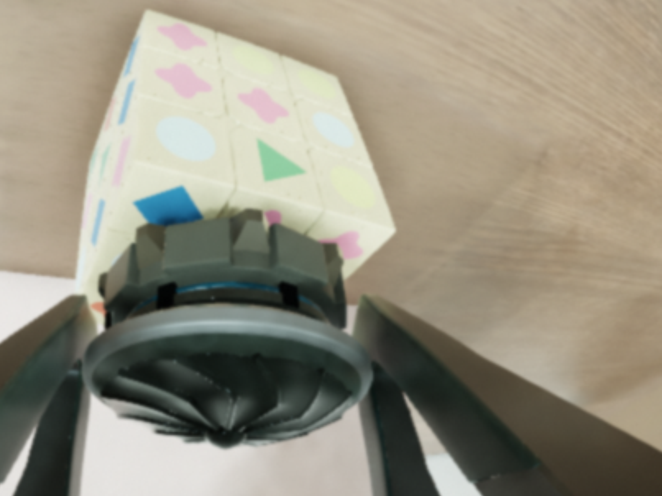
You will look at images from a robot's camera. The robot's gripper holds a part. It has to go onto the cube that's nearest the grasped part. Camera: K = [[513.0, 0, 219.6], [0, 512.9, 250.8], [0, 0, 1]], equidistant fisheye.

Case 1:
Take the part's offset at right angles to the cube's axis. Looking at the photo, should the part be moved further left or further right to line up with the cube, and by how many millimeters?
Further left, 0.7 mm
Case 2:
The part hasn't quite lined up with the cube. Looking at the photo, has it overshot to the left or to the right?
It has overshot to the right.
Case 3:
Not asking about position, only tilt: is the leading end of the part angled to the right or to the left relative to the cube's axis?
right
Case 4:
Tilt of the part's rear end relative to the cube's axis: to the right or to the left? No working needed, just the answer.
left
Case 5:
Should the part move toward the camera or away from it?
away
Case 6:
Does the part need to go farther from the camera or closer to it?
Farther from the camera, by 6.6 mm.
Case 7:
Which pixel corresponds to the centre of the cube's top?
(221, 281)
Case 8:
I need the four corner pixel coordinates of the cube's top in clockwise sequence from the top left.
(133, 161), (399, 231), (271, 349), (70, 321)
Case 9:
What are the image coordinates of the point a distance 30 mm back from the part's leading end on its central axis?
(227, 432)
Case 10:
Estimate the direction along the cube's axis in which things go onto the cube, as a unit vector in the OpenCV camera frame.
[-0.07, -0.80, 0.59]
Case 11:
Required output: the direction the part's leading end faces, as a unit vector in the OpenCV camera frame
[-0.01, -0.81, 0.59]
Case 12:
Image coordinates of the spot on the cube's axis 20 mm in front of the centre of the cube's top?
(228, 365)
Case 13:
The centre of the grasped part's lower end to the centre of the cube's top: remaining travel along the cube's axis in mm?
5.8 mm
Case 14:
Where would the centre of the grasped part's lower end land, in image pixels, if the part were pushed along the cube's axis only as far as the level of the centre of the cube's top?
(222, 264)
